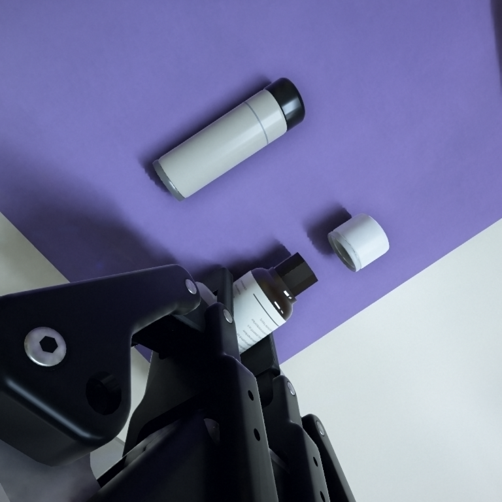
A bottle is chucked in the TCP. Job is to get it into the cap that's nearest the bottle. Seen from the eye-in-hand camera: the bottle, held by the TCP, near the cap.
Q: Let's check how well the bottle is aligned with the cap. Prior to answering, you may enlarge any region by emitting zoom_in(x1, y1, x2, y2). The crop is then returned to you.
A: zoom_in(180, 210, 370, 400)
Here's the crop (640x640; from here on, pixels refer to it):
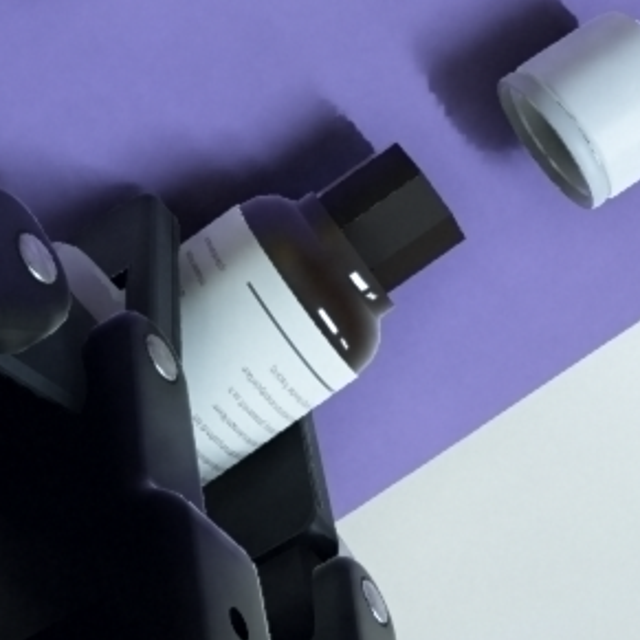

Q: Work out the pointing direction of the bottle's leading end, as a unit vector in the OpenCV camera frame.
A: [0.81, -0.58, -0.03]

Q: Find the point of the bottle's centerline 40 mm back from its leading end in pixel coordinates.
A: (188, 359)

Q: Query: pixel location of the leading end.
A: (427, 188)

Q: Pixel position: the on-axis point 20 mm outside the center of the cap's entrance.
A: (421, 225)

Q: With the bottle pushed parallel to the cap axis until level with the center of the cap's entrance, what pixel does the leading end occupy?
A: (531, 120)

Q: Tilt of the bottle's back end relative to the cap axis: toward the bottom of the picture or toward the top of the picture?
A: down

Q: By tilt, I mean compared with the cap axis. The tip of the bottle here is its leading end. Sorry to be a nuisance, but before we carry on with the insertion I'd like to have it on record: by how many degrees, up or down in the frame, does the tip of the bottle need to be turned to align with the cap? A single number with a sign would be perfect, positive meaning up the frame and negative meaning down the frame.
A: -2°

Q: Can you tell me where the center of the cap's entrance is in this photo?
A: (543, 145)

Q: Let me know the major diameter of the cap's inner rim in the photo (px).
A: 142 px

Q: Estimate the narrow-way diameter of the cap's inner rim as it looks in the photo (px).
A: 32 px

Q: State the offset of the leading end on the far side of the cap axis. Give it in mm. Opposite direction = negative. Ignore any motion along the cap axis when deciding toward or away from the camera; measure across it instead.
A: -3

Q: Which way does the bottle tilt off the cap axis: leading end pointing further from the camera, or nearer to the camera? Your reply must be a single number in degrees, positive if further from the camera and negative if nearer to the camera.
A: -1

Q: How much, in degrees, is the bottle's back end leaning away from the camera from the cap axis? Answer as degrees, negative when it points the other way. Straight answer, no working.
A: 1
